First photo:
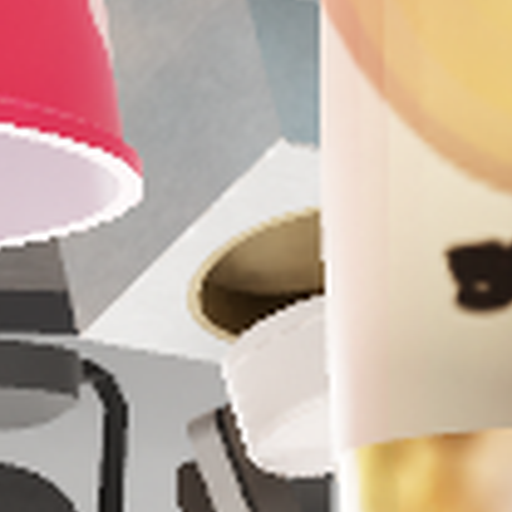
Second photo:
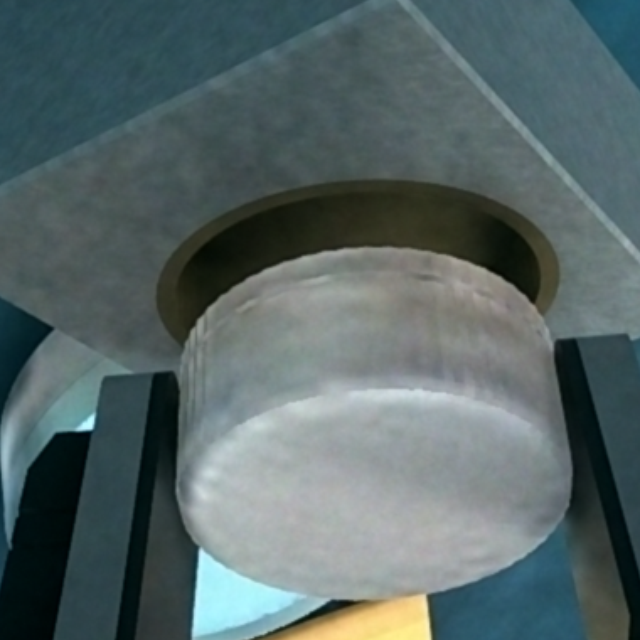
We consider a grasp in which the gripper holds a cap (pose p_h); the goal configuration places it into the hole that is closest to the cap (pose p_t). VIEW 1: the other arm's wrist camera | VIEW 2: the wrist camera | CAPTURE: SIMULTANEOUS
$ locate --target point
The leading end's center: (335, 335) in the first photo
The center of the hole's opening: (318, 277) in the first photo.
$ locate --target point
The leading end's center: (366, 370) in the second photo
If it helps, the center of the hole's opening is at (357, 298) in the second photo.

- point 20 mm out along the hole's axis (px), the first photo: (344, 379)
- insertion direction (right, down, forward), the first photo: [-0.28, -0.85, 0.44]
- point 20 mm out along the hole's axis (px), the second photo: (369, 465)
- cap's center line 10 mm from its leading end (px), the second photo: (371, 449)
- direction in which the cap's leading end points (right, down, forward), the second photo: [-0.02, -0.77, 0.64]
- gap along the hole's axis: 10.2 mm
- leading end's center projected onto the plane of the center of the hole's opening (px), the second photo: (359, 287)
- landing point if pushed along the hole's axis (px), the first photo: (321, 284)
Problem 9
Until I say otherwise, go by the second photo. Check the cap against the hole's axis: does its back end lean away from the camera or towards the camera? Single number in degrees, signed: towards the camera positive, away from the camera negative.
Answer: +9
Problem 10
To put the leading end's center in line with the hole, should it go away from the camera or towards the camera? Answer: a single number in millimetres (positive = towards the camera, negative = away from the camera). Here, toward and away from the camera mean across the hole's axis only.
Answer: -2.3
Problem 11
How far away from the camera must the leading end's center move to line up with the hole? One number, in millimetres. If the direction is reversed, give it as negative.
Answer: +2.3
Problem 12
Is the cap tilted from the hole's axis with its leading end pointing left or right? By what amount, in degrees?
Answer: 0 degrees
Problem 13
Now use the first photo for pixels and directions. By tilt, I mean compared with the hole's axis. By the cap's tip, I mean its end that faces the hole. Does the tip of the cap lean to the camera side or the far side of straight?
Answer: It leans to the camera side, by 9°.
